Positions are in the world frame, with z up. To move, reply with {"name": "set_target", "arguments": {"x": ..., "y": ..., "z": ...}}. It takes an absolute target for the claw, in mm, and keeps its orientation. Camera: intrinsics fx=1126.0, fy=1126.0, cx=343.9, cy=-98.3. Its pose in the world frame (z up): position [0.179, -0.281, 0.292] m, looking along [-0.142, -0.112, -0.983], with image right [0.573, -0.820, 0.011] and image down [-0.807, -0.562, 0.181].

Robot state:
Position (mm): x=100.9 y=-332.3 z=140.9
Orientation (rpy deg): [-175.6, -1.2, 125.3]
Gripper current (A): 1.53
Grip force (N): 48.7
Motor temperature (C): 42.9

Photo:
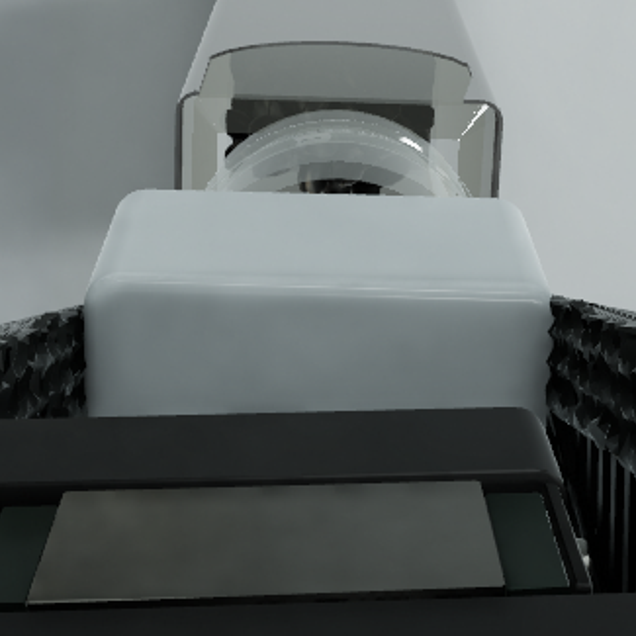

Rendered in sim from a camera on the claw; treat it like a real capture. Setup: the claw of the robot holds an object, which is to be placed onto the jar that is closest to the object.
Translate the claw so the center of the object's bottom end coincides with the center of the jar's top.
{"name": "set_target", "arguments": {"x": 103.2, "y": -334.3, "z": 123.6}}
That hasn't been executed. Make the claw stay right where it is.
{"name": "set_target", "arguments": {"x": 100.9, "y": -332.3, "z": 140.9}}
